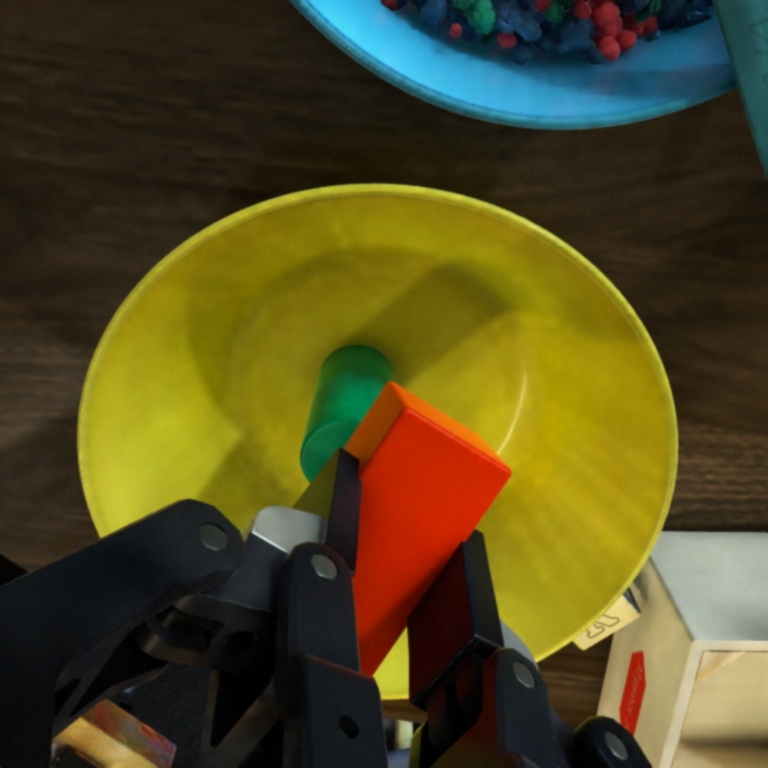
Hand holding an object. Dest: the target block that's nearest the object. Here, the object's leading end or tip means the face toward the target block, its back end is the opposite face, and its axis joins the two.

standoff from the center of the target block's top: 24.4 mm
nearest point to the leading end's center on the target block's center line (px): [342, 510]
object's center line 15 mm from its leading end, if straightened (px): [369, 539]
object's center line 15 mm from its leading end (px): [378, 526]

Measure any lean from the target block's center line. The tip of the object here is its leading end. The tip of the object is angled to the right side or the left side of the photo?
It is angled to the left side.

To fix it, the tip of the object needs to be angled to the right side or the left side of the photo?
It needs to be angled to the right side.

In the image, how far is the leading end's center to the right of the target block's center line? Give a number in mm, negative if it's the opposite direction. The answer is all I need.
+7.3
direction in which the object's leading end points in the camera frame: [-0.12, -0.21, 0.97]
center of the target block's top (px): [347, 461]
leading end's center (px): [371, 502]
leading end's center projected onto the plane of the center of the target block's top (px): [373, 454]

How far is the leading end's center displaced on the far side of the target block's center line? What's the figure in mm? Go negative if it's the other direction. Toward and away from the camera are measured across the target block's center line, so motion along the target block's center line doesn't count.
-3.2

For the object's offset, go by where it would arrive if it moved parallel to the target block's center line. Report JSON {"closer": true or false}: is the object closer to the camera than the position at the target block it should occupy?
{"closer": true}

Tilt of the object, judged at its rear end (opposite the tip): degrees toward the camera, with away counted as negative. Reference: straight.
13°
